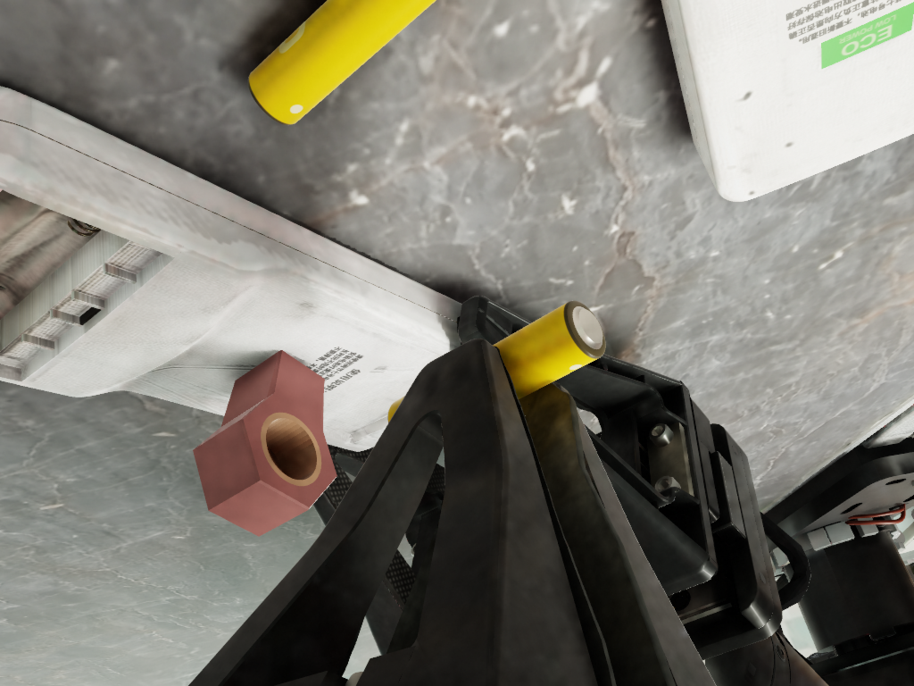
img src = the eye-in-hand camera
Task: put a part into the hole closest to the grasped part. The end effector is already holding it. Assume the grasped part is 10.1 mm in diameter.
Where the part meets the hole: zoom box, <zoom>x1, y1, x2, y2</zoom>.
<zoom>220, 240, 610, 630</zoom>
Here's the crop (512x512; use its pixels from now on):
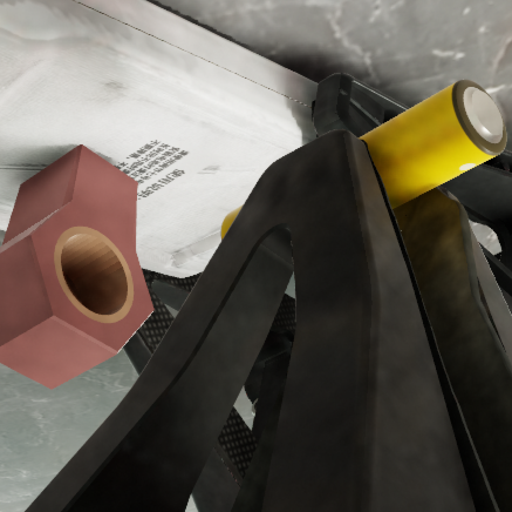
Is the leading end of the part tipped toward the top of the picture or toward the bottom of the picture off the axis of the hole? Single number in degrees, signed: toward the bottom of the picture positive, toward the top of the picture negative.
0
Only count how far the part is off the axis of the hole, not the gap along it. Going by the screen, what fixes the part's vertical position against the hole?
Bring it higher
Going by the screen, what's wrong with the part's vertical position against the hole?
It's low
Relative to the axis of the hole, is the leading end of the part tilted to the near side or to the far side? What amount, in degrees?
7 deg to the far side
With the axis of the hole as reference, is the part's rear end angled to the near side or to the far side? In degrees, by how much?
7 deg to the near side
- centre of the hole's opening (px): (95, 274)
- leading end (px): (241, 246)
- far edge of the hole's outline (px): (119, 260)
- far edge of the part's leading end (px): (260, 235)
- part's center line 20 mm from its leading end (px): (344, 190)
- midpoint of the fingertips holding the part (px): (356, 189)
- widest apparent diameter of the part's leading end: 71 px
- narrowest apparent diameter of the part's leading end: 46 px
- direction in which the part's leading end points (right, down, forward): [-0.71, 0.42, 0.56]
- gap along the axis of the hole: 25 mm
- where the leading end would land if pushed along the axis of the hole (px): (117, 316)
